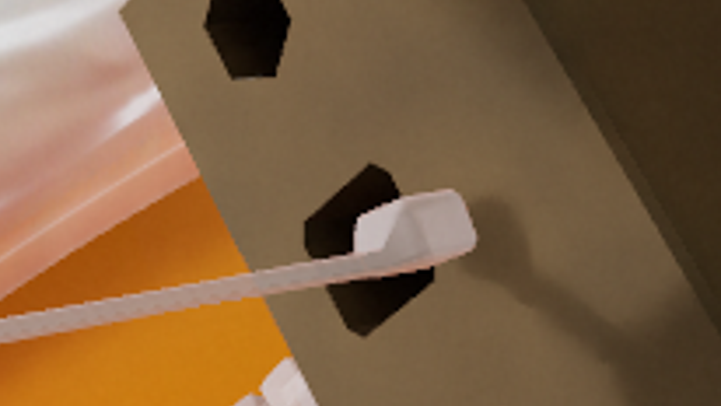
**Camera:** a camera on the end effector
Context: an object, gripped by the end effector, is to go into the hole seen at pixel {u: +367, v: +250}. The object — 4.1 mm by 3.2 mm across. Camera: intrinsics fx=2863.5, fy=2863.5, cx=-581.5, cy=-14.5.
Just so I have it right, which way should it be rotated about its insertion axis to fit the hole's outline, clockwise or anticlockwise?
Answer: Anticlockwise

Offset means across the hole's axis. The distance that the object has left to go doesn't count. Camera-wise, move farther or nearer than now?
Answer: Farther

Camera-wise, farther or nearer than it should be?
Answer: Nearer
